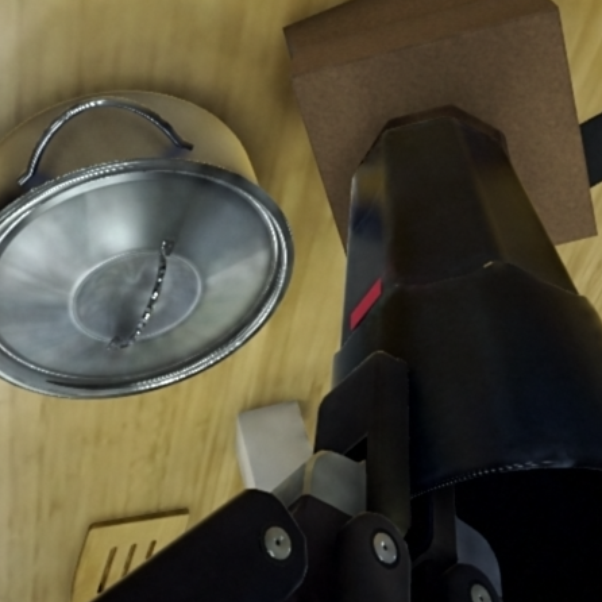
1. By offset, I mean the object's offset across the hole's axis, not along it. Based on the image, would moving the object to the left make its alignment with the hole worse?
Yes

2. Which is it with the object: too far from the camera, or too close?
Too close to the camera, 14 mm.

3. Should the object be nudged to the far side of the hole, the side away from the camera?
Yes

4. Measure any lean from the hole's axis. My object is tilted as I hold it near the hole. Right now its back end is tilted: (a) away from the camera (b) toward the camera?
a

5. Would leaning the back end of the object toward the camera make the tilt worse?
No
